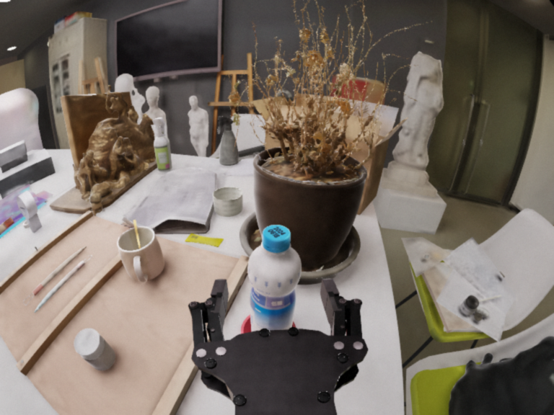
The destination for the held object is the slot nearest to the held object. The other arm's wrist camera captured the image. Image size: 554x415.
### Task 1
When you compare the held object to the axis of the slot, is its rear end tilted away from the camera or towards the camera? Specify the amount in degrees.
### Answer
0°

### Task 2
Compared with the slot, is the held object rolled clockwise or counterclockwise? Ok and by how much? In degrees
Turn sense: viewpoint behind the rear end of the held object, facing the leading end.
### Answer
Can't tell exactly from this view: probably between 33° clockwise and 3° counterclockwise. I'd look again from closer, or from another side.
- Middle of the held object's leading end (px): (22, 211)
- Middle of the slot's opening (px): (22, 208)
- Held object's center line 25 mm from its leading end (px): (17, 215)
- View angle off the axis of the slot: 73°
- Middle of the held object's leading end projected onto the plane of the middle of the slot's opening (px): (23, 210)
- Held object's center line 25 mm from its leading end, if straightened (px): (17, 215)
